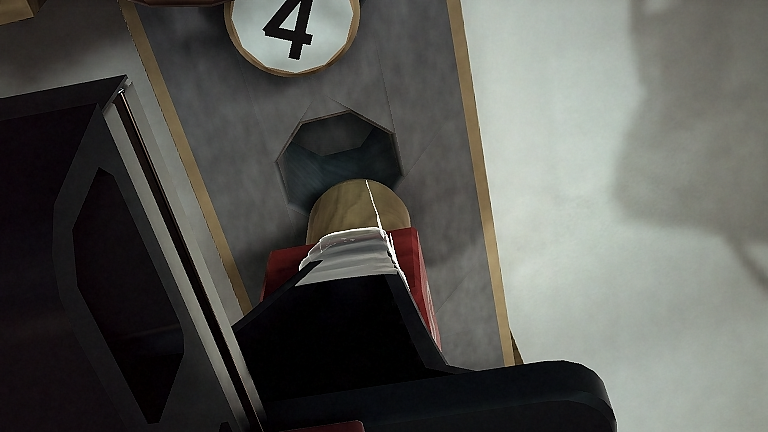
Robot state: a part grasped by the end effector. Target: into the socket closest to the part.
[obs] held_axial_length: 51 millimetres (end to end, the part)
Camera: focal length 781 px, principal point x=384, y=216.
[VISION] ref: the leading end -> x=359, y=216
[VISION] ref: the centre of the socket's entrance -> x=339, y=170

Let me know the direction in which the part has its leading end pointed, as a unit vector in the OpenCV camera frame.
[-0.01, -0.54, 0.84]
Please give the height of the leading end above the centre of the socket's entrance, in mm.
2.3 mm
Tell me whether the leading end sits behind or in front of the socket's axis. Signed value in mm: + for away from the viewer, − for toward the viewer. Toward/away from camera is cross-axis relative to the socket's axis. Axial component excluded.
12.1
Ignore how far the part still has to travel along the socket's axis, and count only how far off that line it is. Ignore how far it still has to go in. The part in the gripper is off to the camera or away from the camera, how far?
Away from the camera, 12.1 mm.
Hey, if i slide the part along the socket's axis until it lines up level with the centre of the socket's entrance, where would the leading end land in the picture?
x=358, y=211
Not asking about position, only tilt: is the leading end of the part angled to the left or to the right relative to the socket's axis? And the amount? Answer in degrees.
right, 7°
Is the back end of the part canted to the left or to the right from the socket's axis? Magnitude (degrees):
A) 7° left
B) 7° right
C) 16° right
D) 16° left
A
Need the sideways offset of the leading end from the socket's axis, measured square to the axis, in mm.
12.4 mm
